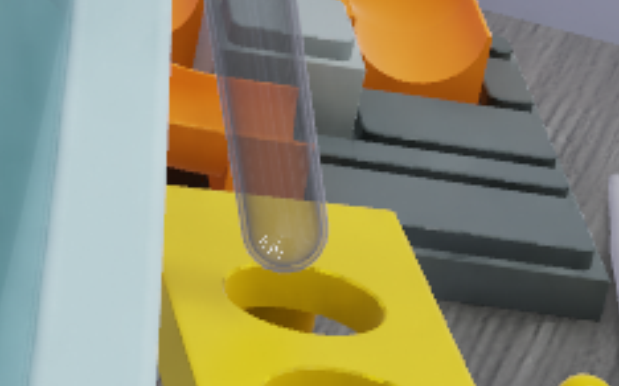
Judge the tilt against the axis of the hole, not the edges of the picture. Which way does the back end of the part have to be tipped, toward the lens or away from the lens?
Away from the lens
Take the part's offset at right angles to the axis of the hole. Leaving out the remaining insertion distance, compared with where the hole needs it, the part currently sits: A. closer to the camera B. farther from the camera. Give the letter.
A
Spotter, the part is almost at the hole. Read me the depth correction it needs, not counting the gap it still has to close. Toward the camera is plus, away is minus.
-3.4 mm
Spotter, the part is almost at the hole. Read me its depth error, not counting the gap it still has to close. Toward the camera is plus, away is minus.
+3.4 mm
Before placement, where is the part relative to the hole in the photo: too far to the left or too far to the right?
It's too far to the left.
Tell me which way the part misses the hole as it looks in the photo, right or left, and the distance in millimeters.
Left, 2.6 millimeters
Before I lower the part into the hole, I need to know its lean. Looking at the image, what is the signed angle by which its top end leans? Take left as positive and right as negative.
18°
